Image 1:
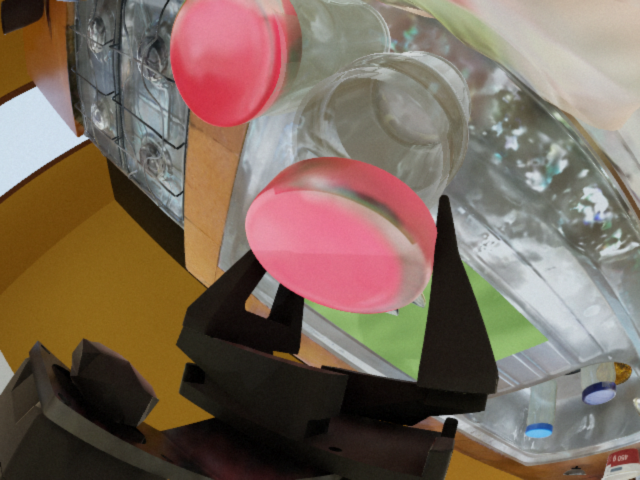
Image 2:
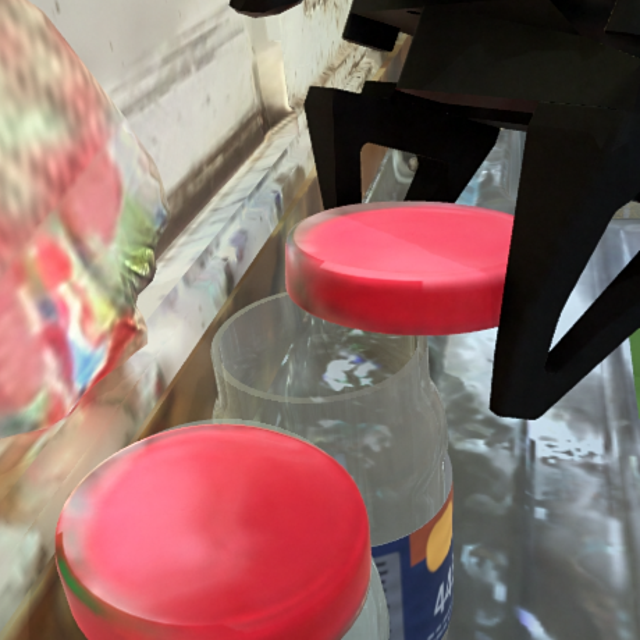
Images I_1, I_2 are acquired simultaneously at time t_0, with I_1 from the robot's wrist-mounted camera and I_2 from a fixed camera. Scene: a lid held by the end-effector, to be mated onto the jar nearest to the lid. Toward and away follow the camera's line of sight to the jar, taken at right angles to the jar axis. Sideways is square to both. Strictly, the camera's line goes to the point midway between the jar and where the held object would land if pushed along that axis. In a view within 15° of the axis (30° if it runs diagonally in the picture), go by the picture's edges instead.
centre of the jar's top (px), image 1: (363, 156)
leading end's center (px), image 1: (345, 233)
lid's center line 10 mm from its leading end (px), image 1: (336, 251)
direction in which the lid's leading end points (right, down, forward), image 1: [0.38, -0.69, 0.62]
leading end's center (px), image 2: (405, 284)
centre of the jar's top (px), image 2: (313, 337)
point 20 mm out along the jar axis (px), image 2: (307, 281)
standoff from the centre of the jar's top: 13.1 mm
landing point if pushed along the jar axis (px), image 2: (407, 322)
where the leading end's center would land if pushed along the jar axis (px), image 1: (357, 216)

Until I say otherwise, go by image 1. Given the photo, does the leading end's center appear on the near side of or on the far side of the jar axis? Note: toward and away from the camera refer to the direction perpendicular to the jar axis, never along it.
far side

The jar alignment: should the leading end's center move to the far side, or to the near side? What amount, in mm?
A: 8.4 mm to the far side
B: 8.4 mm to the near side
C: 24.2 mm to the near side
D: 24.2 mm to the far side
C

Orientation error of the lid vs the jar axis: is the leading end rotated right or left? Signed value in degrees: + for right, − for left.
-8

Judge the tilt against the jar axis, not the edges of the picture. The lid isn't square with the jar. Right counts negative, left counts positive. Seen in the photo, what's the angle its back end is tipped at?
-8°

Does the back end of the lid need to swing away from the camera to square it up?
No

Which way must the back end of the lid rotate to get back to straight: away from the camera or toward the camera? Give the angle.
Toward the camera, 3°
